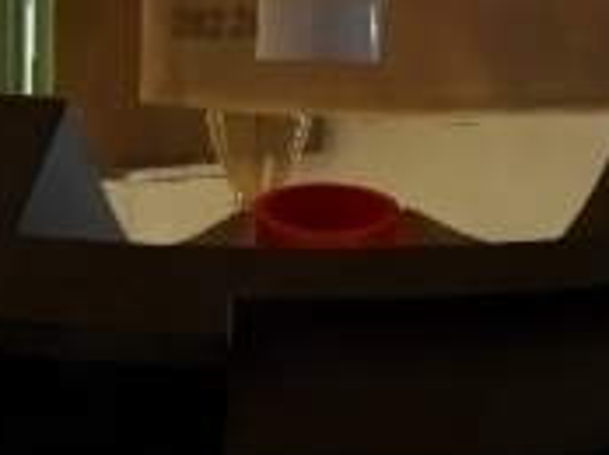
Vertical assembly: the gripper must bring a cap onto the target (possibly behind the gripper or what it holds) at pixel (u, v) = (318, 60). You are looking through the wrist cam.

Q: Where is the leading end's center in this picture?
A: x=326, y=207

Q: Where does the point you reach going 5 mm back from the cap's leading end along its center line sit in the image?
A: x=325, y=232

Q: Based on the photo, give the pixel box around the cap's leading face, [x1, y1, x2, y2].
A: [252, 182, 401, 235]

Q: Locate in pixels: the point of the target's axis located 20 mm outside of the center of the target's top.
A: x=315, y=170

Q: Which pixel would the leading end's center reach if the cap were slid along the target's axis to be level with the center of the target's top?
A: x=330, y=60

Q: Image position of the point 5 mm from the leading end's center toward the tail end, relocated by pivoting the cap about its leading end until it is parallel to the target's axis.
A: x=326, y=233

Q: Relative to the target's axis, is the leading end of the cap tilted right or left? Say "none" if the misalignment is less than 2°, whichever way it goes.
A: none

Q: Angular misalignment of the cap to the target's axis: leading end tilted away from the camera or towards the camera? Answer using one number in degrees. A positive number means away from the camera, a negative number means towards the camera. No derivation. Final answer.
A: -11.9

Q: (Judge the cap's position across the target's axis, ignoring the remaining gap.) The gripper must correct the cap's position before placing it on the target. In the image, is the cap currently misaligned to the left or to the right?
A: To the right

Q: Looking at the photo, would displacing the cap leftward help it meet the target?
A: Yes
